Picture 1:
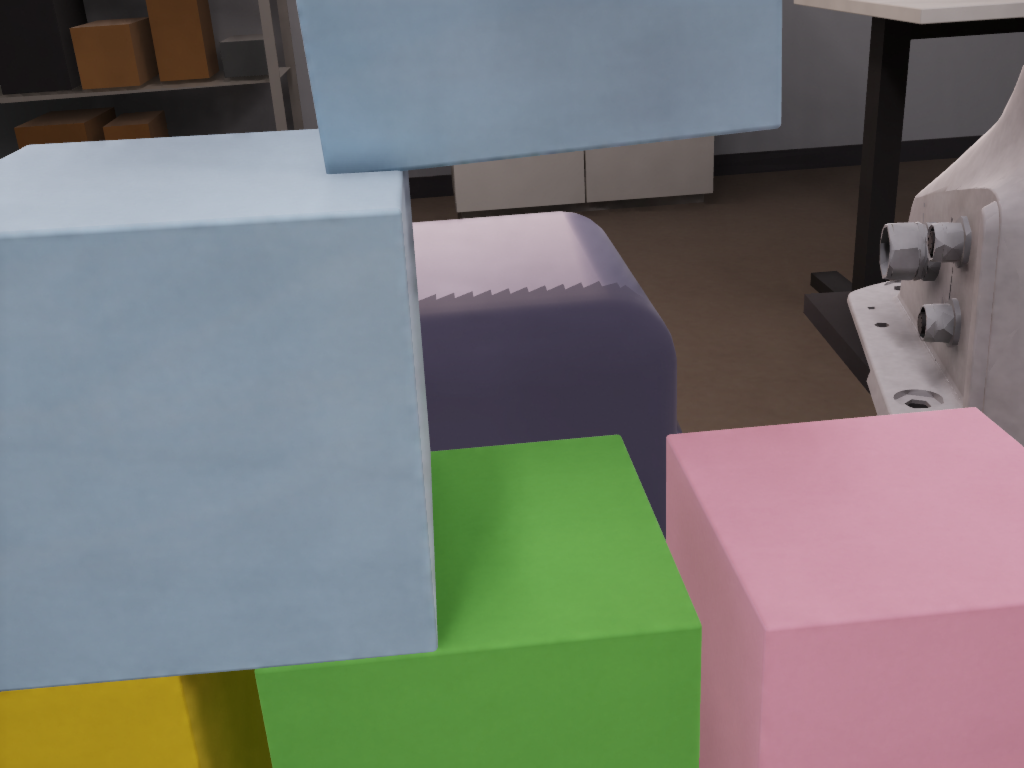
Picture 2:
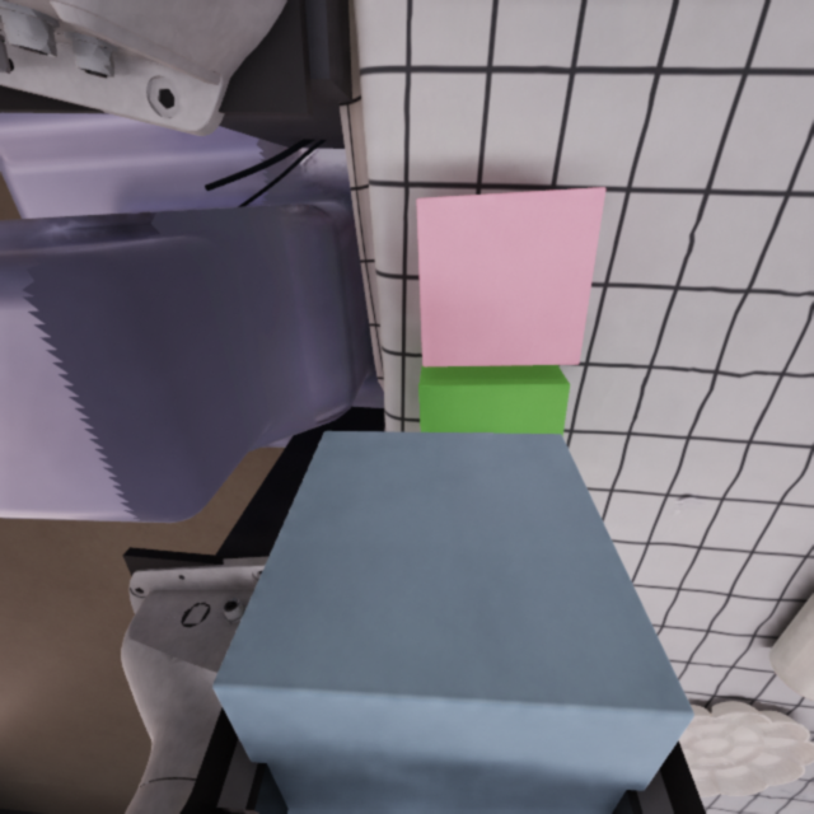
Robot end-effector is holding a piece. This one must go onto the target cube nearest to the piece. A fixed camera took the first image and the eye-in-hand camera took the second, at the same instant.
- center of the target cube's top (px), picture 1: (547, 523)
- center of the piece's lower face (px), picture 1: (536, 114)
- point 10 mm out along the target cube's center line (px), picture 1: (544, 475)
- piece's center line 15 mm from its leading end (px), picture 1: (528, 28)
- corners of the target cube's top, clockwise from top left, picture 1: (432, 448), (622, 431), (706, 625), (440, 652)
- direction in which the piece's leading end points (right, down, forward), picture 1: [0.10, 0.90, 0.42]
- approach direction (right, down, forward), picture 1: [0.06, 0.92, 0.39]
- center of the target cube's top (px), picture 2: (491, 423)
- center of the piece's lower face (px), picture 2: (439, 517)
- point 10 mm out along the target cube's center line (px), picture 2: (493, 433)
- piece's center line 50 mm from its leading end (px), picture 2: (439, 679)
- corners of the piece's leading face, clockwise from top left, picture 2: (323, 429), (562, 432), (531, 588), (347, 581)
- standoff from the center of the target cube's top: 71.2 mm
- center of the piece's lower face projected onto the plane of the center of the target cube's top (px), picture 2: (442, 416)
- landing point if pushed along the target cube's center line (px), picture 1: (552, 462)
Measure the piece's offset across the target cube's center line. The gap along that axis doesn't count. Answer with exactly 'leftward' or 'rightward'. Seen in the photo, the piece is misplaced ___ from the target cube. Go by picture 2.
leftward
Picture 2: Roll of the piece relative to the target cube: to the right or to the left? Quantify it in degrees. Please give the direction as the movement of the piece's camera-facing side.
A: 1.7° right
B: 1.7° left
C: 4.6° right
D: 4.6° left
A
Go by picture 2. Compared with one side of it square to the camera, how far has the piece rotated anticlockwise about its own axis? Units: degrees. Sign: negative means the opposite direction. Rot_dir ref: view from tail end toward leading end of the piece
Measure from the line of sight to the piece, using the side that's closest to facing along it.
-0.8
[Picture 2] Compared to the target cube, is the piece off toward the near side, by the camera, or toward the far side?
Toward the near side, 6.0 mm.
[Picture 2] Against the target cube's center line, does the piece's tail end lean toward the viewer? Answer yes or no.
no
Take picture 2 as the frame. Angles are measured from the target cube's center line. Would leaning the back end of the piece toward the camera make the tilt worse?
No
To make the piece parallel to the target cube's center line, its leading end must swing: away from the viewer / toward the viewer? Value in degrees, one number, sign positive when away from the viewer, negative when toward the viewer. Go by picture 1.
-1.5
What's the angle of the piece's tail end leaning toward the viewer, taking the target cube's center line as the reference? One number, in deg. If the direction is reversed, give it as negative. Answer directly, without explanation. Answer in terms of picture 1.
1.5
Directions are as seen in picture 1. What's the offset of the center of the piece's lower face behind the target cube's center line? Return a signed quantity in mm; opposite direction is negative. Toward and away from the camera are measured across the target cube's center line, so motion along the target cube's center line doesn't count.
24.3
